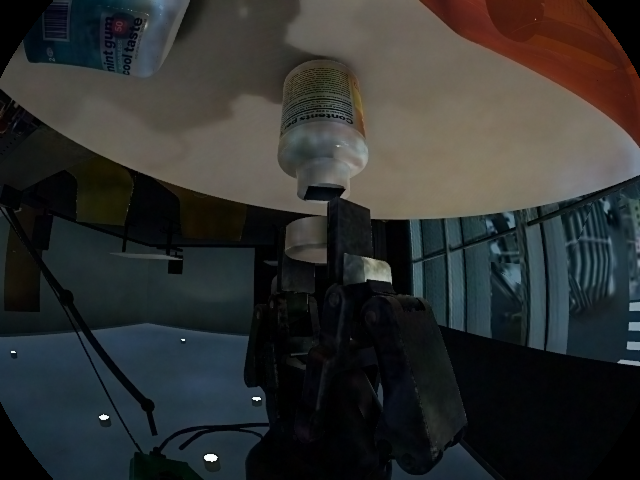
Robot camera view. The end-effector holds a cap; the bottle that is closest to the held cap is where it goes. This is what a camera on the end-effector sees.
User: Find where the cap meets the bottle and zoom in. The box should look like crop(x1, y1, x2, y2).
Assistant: crop(240, 150, 390, 300)
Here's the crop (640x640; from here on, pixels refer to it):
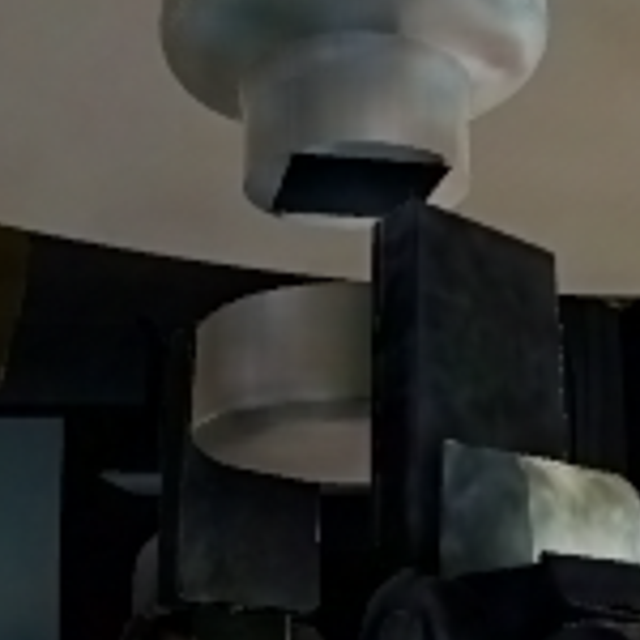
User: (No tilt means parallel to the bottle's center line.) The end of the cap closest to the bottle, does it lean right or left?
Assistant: It leans right.
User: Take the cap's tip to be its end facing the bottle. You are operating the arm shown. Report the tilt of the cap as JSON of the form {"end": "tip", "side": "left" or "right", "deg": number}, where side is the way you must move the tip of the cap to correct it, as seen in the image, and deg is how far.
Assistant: {"end": "tip", "side": "left", "deg": 2}
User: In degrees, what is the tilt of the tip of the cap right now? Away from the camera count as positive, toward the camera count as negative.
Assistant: +6°
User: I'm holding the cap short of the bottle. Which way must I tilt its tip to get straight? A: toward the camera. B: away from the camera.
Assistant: A
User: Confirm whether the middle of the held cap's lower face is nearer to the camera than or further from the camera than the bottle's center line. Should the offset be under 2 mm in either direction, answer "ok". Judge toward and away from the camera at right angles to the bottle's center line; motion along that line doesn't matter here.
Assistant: Nearer
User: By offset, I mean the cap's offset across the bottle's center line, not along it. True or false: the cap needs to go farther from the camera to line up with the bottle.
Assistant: True
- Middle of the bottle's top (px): [356, 189]
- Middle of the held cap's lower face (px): [357, 346]
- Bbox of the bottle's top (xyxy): [244, 141, 471, 228]
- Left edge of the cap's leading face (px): [199, 345]
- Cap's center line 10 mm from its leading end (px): [356, 425]
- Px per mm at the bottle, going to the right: 7.4
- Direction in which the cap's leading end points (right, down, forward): [0.02, -0.95, 0.31]
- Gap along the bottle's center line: 23.8 mm
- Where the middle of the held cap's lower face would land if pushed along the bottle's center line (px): [354, 167]
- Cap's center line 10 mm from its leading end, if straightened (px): [358, 427]
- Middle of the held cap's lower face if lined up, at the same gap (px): [359, 360]
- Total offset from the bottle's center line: 7.4 mm
